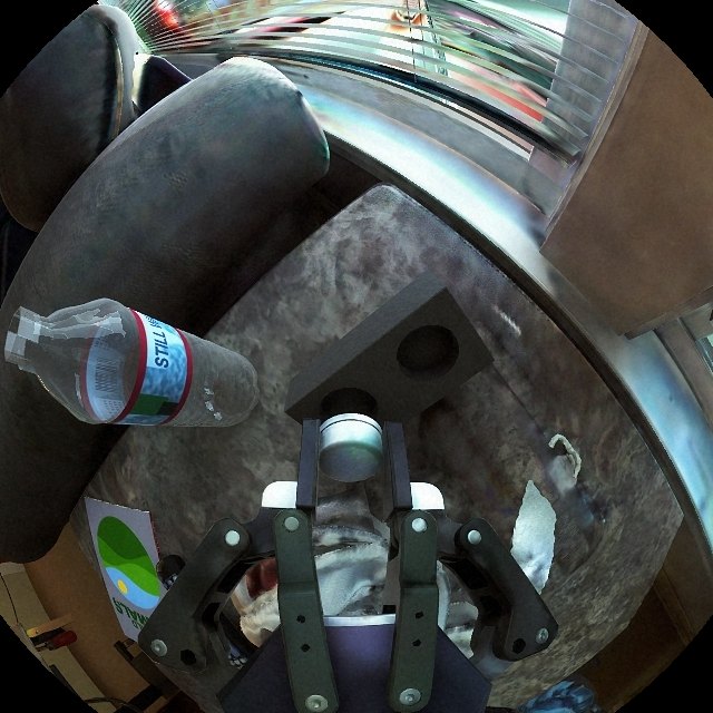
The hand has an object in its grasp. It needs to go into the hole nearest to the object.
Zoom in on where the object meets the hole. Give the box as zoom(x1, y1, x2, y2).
zoom(290, 350, 430, 490)
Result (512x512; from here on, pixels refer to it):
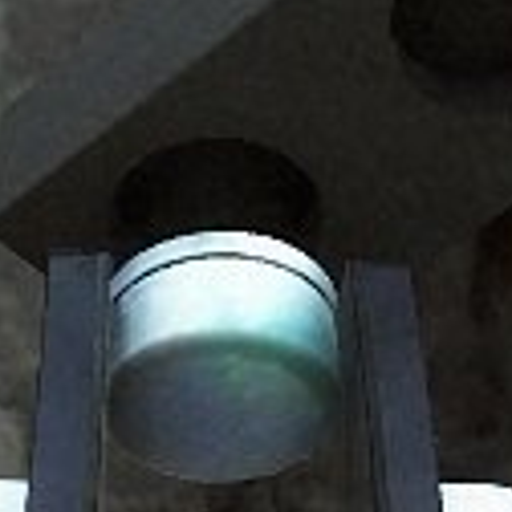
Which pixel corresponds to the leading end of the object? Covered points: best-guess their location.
(219, 319)
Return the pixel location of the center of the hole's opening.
(216, 224)
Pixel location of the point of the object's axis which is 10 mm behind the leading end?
(223, 382)
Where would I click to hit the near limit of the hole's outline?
(212, 137)
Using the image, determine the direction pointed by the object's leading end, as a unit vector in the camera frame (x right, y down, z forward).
[-0.06, -0.51, 0.86]
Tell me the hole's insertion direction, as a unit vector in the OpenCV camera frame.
[-0.05, -0.51, 0.86]
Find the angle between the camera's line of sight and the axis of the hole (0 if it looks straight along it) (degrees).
41°
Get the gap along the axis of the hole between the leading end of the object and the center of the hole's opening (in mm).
21 mm
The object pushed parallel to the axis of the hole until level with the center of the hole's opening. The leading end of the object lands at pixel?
(214, 207)
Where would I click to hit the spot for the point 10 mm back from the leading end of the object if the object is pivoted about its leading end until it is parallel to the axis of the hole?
(222, 382)
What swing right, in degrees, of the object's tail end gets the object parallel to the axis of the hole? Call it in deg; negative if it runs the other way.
-1
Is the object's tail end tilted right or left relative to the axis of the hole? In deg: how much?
Right, 1°
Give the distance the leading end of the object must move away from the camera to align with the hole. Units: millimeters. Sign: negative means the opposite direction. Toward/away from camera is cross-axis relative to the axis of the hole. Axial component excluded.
3
